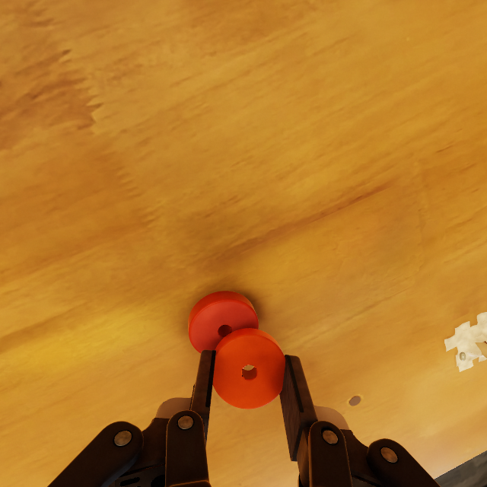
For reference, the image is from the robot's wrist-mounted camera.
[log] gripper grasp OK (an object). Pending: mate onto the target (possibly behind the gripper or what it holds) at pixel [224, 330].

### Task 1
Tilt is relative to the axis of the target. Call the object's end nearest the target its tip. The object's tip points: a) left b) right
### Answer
b
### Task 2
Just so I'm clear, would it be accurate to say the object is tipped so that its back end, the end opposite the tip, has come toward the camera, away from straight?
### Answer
Yes
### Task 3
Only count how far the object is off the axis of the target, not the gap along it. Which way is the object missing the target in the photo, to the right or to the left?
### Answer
It's missing it to the right.
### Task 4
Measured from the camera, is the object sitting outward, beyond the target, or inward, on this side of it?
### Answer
Outward
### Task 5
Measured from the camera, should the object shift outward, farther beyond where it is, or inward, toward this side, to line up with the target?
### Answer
Inward
